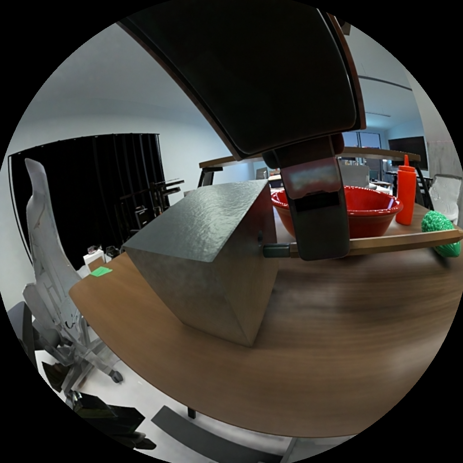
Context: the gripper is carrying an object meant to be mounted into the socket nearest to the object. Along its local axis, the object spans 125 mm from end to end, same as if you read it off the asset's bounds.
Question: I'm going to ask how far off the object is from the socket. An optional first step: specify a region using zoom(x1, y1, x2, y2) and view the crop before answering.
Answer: zoom(240, 200, 340, 300)
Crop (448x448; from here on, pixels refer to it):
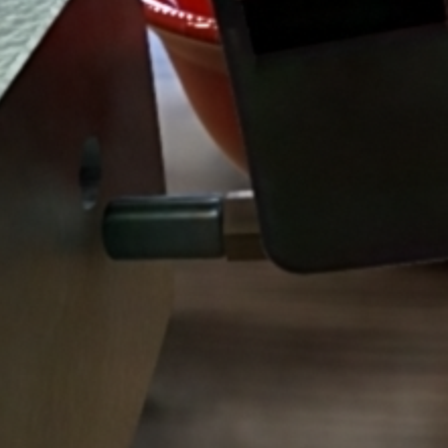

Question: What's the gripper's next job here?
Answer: Swing the object's back end 5° down in the image and 3° away from the camera, pivoting on its leading end. Move the object 5.9 mm up in the image and 3.8 mm toward the camera. Then slide it straight in.

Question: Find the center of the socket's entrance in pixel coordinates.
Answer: (91, 172)

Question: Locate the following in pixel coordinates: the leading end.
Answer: (109, 229)

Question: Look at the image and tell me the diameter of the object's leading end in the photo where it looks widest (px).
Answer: 63 px

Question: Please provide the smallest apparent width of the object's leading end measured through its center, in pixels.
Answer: 20 px

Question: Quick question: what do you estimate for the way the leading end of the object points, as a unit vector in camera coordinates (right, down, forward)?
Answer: [-0.87, 0.07, 0.49]

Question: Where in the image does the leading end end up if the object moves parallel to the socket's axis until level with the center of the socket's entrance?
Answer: (97, 229)

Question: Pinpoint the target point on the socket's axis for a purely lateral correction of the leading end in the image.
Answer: (102, 173)
